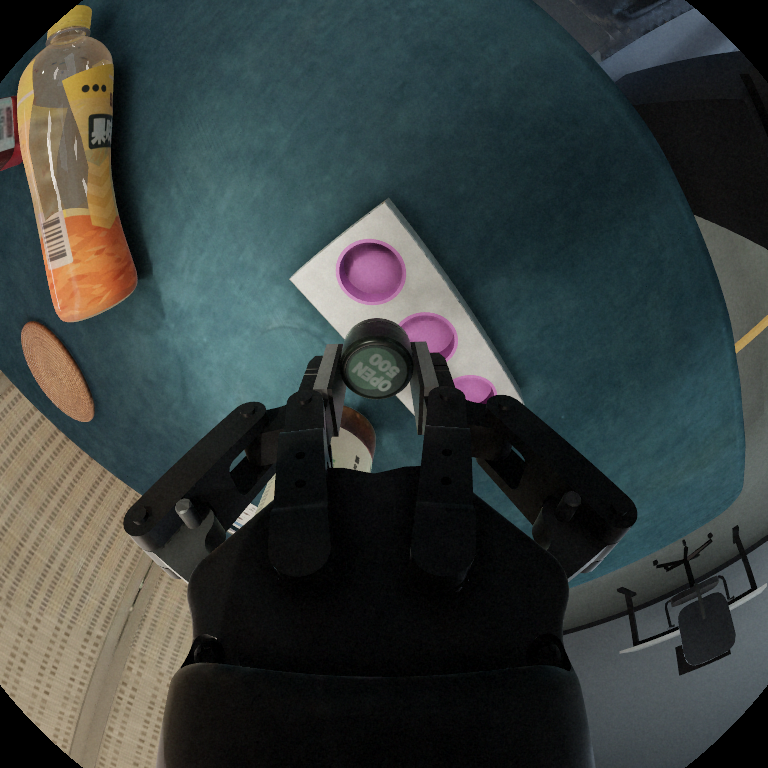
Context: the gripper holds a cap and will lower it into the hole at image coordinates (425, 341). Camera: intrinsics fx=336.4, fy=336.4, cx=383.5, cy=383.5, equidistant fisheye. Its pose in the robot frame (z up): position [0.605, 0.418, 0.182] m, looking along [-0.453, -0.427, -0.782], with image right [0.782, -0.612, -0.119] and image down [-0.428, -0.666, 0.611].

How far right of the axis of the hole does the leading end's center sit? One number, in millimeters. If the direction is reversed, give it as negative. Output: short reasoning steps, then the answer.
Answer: Leading end at [377, 348], hole at [425, 341]
Gap along the axis ≈ 37.7 mm
Pushed straight in, it lands at [386, 311]
Its miss has a component of 42.4 px left
Scale that way ≈ 1.84 px/mm
Offset = 42.4 / 1.84 = 23.0 mm
Final answer: -23.0
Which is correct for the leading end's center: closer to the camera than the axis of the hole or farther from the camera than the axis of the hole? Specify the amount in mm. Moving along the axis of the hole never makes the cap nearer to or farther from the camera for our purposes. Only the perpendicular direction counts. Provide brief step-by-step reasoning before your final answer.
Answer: Leading end at [377, 348], hole at [425, 341]
Gap along the axis ≈ 37.7 mm
Pushed straight in, it lands at [386, 311]
Its miss has a component of 24.6 px closer to the camera
Scale that way ≈ 1.61 px/mm
Offset = 24.6 / 1.61 = 15.3 mm
Final answer: closer, 15.3 mm
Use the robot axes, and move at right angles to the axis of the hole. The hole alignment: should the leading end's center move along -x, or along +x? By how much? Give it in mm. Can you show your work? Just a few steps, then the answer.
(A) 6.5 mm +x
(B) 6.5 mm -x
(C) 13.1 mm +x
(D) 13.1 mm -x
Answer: Move right ≈ 23.1 mm, along [0.73, -0.68, 0.00]
Move farther from the camera ≈ 15.3 mm, along [-0.68, -0.73, 0.00]
x: 23.1 × 0.73 + 15.3 × -0.68 = 6.5 mm
Final answer: A
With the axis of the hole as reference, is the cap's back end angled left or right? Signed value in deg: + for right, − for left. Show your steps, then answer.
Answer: Leading end at [377, 348]
10 mm back along its center line: [376, 360]
If it were straight, that would be at [373, 361]
The difference has a component of 3.0 px right
At about 2.4 px/mm, that's 3.0 / 2.4 = 1.2 mm
Its back end leans asin(1.2 / 10) = 7° that way, so its leading end points left
Final answer: 7
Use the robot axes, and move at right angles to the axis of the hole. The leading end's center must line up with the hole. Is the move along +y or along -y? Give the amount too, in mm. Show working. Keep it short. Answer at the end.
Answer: Move right ≈ 23.1 mm, along [0.73, -0.68, 0.00]
Move farther from the camera ≈ 15.3 mm, along [-0.68, -0.73, 0.00]
y: 23.1 × -0.68 + 15.3 × -0.73 = -26.9 mm
Final answer: -y, 26.9 mm
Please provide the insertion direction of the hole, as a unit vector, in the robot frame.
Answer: [0.00, 0.00, -1.00]
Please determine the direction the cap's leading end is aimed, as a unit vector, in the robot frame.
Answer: [-0.13, 0.04, -0.99]
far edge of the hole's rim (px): [421, 365]
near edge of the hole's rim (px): [429, 315]
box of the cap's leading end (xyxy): [343, 317, 410, 376]
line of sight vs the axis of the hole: 31°
